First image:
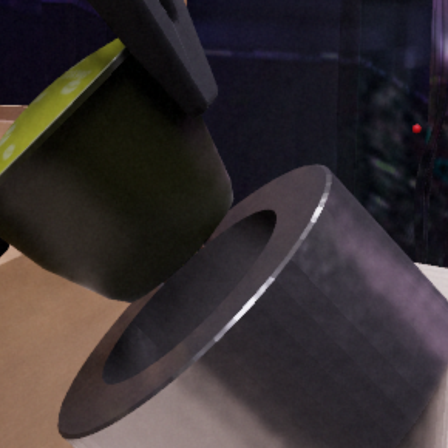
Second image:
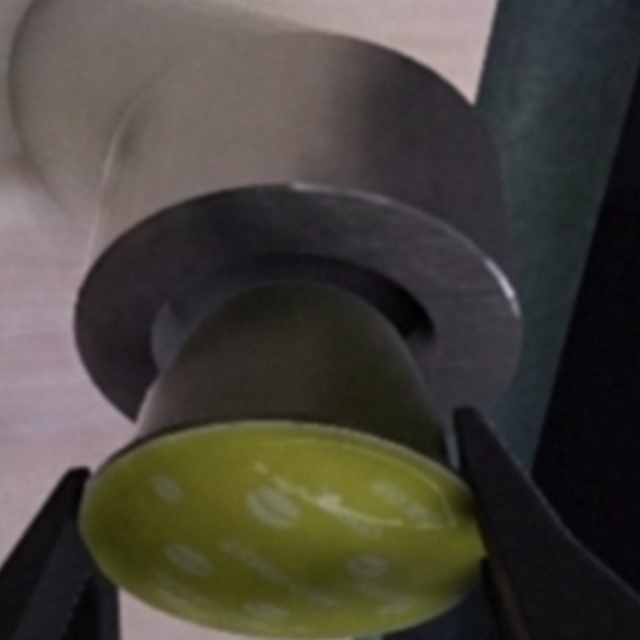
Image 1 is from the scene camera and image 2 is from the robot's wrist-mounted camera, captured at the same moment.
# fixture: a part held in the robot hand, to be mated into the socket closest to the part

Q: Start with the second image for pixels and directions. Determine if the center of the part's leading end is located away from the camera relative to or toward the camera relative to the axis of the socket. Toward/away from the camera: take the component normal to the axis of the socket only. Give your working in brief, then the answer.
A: The second image: leading end at (295, 342), socket at (293, 353)
The first image: leading end at (182, 252), socket at (187, 294)
Let g be the gap along the axis, d the offset away from the second image's camera, and s the offset to the right in the second image
s ≈ 0.2 mm
In the second image it looks -1.6 mm out along the axis: 0.77 g + 0.64 d = -1.6
In the first image it looks 6.5 mm out along the axis: 0.97 g - 0.18 d - 0.13 s = 6.5
Solving: g = 5.1 mm, d = -8.7 mm
Answer: Toward

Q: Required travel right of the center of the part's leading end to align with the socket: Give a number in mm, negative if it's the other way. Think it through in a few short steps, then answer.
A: Leading end at (295, 342), socket at (293, 353)
Gap along the axis ≈ 5.1 mm
Pushed straight in, it lands at (296, 317)
Its miss has a component of 1.1 px right
Scale that way ≈ 6.41 px/mm
Offset = 1.1 / 6.41 = 0.2 mm
Answer: -0.2
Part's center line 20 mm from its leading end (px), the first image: (108, 177)
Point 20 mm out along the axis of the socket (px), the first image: (112, 220)
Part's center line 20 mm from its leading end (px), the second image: (289, 451)
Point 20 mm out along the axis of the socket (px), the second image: (289, 457)
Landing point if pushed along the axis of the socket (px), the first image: (200, 270)

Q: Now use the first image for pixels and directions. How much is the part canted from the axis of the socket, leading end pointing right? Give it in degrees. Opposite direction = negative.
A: 0

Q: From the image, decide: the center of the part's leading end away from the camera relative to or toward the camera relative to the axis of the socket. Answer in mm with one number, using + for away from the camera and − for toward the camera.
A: 7.0

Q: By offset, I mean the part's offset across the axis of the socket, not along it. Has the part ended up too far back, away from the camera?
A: Yes
